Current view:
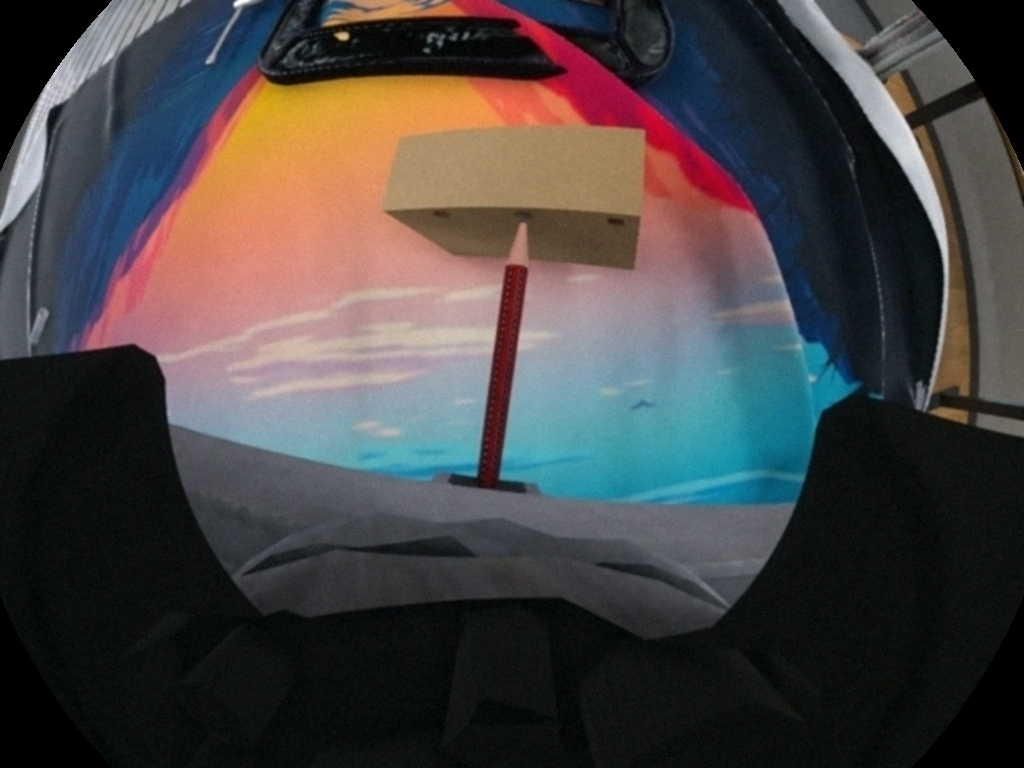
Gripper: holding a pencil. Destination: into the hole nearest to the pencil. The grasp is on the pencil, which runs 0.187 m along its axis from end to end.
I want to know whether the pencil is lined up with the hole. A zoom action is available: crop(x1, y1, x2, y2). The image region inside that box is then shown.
crop(450, 170, 590, 310)
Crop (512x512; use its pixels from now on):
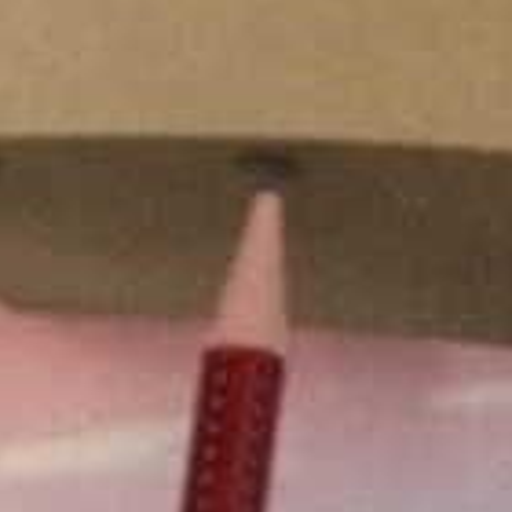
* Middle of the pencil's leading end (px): [274, 155]
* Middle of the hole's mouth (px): [270, 165]
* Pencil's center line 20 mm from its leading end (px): [243, 366]
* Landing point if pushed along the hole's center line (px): [276, 137]

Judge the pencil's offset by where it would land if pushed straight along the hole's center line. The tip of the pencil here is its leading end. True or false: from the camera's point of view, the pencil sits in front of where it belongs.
True

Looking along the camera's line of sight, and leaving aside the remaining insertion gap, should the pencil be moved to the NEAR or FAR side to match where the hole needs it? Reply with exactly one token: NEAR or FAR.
FAR

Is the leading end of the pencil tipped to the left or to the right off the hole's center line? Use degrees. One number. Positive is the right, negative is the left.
0
